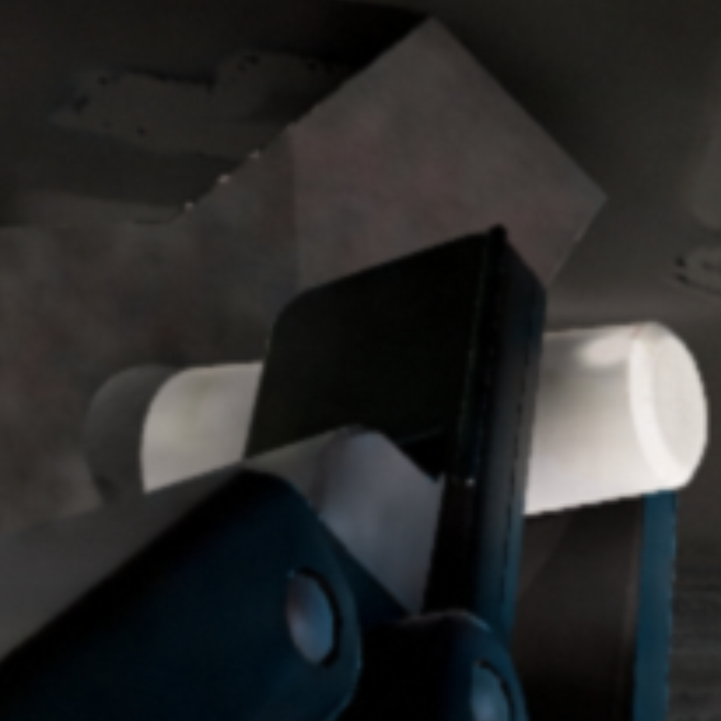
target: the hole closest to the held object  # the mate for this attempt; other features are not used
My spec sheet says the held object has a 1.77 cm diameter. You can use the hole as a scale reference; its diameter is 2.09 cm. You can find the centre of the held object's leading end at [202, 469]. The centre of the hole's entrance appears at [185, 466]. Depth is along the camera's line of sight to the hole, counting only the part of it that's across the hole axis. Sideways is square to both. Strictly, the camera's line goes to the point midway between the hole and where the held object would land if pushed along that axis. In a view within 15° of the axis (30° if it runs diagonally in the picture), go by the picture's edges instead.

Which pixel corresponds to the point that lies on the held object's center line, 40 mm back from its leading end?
[621, 411]

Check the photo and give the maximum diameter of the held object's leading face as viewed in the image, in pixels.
202 px

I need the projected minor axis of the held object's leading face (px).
121 px

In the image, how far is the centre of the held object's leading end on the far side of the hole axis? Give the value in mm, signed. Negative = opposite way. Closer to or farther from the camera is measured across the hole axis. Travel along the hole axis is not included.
-2.6

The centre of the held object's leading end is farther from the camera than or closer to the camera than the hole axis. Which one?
closer

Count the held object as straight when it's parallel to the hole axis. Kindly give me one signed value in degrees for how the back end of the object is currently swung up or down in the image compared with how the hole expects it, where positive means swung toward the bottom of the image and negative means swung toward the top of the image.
+25°

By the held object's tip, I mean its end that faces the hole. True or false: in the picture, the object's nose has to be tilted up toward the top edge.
False

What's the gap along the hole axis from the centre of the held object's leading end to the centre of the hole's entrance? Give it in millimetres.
4.2 mm

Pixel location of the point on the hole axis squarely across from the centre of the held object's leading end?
[209, 445]

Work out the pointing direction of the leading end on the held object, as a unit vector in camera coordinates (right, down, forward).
[-0.77, 0.16, 0.62]

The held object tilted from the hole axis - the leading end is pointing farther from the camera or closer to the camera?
closer

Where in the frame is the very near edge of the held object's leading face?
[150, 518]

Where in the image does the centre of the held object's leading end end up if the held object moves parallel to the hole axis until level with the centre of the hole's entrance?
[177, 490]

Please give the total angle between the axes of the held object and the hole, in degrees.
25°
